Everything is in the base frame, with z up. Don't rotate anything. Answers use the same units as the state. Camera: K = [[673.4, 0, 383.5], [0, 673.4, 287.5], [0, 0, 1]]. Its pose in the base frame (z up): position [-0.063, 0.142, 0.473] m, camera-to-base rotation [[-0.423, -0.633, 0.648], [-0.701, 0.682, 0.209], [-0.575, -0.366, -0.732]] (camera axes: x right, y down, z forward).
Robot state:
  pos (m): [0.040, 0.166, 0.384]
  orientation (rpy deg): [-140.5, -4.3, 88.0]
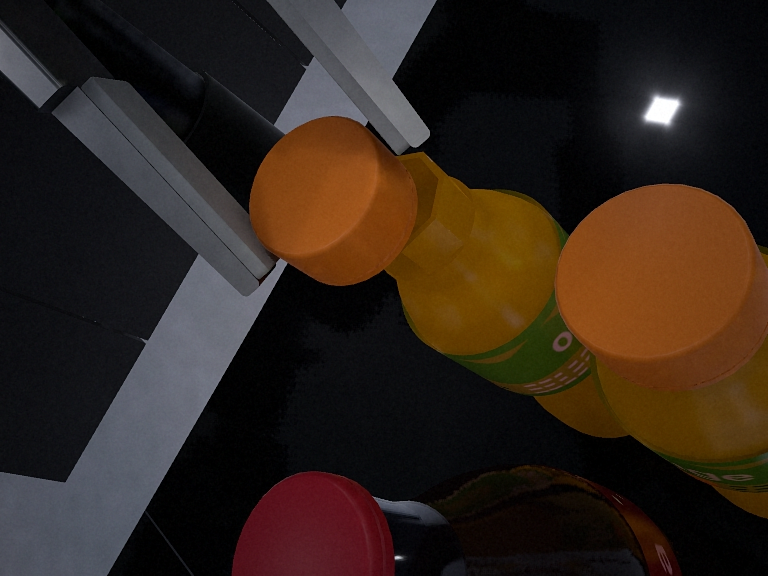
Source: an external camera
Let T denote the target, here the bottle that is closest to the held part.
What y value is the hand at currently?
0.166
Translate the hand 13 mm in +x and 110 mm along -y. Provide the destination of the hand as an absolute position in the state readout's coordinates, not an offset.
[0.053, 0.056, 0.384]
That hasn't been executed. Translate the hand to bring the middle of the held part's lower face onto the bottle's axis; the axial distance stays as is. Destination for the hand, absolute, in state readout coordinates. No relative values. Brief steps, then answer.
Now at [0.040, 0.166, 0.384]
Move by [0.000, -0.008, 0.000]
x: 0.040 + 0.000 = 0.040
y: 0.166 - 0.008 = 0.158
z: 0.384 + 0.000 = 0.384
Answer: [0.040, 0.158, 0.384]
